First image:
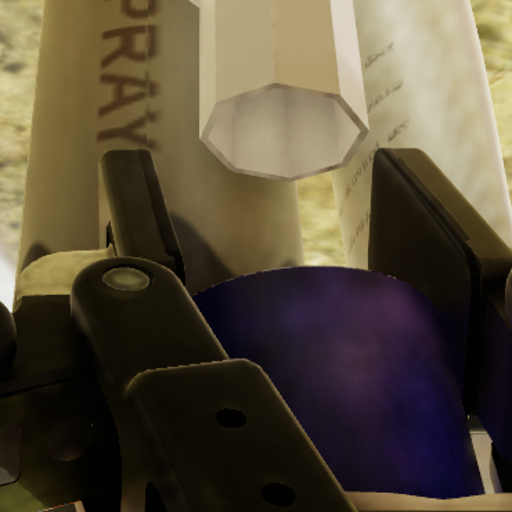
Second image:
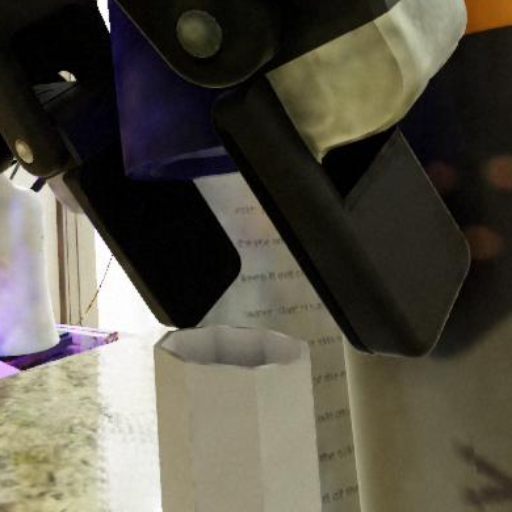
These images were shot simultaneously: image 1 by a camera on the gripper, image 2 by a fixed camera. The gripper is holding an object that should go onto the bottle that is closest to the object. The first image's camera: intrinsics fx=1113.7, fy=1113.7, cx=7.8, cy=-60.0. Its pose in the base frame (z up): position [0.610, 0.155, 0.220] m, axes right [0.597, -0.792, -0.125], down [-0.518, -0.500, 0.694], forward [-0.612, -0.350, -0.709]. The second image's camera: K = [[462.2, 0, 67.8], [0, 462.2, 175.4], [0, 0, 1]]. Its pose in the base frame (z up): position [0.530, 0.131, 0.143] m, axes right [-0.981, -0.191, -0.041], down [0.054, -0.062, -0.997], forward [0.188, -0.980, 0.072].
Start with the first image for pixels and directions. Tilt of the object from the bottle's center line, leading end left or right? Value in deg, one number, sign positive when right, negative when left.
-6.1

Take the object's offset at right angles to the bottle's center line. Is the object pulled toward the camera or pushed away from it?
pushed

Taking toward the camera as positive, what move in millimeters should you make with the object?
3.8 mm
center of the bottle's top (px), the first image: (282, 135)
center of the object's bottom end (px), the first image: (296, 335)
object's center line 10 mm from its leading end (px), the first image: (310, 412)
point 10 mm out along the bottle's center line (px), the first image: (286, 194)
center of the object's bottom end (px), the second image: (230, 163)
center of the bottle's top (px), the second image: (230, 343)
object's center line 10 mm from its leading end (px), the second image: (221, 105)
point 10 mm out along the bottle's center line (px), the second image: (226, 279)
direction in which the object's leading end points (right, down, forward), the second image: [0.10, 0.98, -0.16]
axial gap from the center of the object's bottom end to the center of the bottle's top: 28.6 mm
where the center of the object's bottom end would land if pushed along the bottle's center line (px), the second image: (242, 338)
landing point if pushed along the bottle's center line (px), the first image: (284, 150)
